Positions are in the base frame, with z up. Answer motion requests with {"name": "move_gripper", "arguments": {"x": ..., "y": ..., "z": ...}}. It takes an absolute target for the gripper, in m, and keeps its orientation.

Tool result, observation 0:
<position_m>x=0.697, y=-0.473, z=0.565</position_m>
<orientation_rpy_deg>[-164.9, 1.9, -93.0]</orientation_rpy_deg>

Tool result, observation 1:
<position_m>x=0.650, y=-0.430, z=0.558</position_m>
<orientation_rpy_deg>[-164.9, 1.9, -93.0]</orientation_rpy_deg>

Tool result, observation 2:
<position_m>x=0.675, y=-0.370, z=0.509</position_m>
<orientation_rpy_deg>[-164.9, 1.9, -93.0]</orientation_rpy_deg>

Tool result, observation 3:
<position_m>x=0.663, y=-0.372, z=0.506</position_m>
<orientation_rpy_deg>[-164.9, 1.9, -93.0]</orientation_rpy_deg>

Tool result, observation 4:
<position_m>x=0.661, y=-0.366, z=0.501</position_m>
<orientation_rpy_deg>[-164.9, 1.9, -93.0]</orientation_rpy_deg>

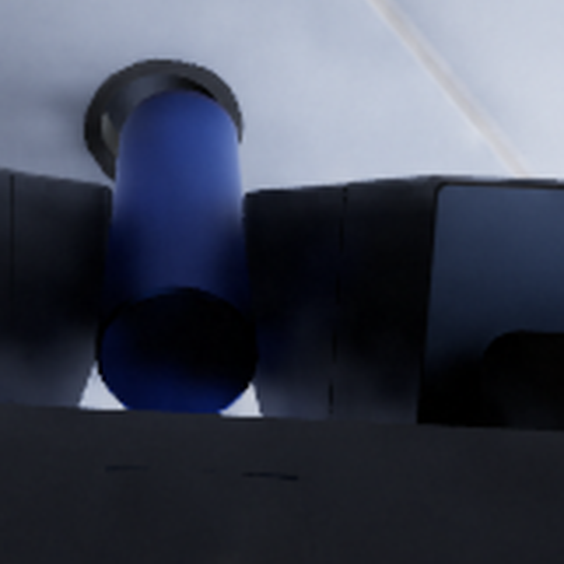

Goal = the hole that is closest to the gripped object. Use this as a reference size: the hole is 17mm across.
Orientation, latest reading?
[-164.9, 1.9, -93.0]
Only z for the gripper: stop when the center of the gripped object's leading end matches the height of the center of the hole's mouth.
{"name": "move_gripper", "arguments": {"x": 0.661, "y": -0.366, "z": 0.498}}
